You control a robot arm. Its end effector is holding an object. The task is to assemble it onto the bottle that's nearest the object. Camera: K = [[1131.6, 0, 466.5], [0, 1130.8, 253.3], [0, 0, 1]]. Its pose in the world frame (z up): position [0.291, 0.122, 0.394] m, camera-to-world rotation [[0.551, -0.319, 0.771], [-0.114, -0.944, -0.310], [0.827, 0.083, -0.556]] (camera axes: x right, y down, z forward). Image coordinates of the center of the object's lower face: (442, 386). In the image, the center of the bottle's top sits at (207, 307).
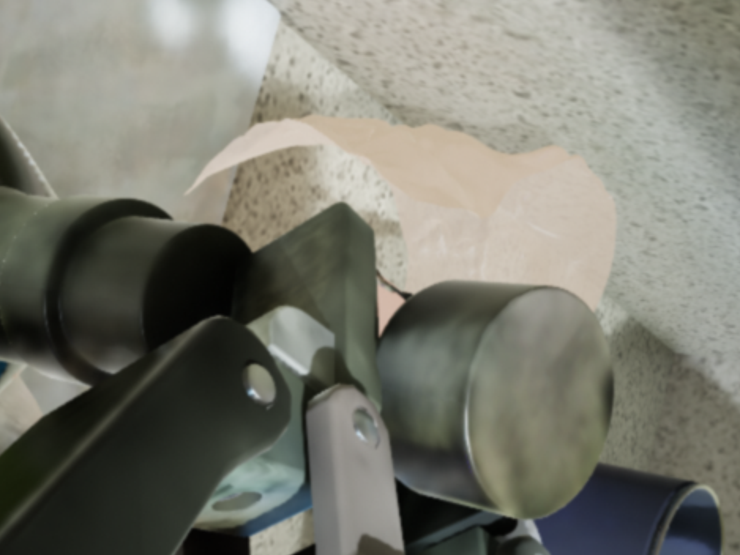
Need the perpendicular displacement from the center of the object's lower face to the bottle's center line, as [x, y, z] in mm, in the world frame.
[-9.4, 11.5, 0.0]
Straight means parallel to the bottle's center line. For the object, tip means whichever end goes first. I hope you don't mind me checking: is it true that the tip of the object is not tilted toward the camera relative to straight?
Yes
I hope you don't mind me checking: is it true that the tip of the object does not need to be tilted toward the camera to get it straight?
No
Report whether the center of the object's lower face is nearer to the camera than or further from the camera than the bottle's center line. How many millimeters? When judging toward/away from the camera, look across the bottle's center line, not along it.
13.8 mm further
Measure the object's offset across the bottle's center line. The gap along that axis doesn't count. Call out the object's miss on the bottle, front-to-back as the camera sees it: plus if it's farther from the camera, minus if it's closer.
+13.8 mm
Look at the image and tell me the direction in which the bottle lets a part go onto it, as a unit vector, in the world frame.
[0.00, 0.00, -1.00]
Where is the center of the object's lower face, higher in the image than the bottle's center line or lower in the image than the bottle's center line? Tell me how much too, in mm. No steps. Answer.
5.6 mm lower
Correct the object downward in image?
No
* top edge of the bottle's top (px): (223, 224)
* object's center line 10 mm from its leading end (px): (494, 394)
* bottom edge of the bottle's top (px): (191, 390)
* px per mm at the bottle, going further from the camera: 5.0
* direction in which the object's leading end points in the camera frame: [-0.72, -0.03, 0.69]
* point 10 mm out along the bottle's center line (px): (256, 314)
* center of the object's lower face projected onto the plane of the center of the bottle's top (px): (264, 353)
